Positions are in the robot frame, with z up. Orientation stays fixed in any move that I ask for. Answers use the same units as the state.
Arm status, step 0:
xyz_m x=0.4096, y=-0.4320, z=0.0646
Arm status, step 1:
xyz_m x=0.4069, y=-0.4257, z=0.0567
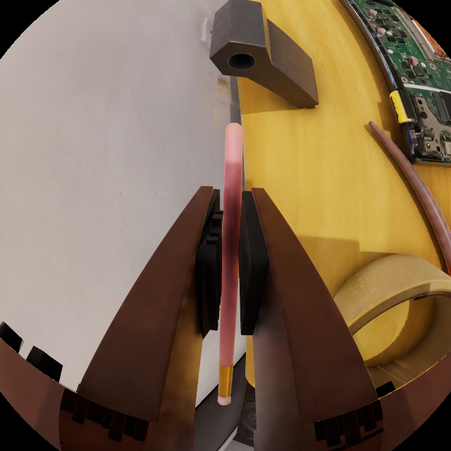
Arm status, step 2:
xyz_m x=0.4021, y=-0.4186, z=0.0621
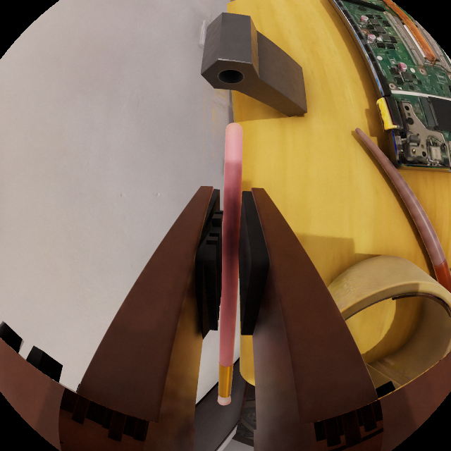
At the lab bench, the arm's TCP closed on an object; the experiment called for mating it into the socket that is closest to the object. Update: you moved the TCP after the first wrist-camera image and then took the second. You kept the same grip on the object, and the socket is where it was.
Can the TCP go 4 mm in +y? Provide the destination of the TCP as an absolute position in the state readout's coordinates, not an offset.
x=0.4021, y=-0.4146, z=0.0621
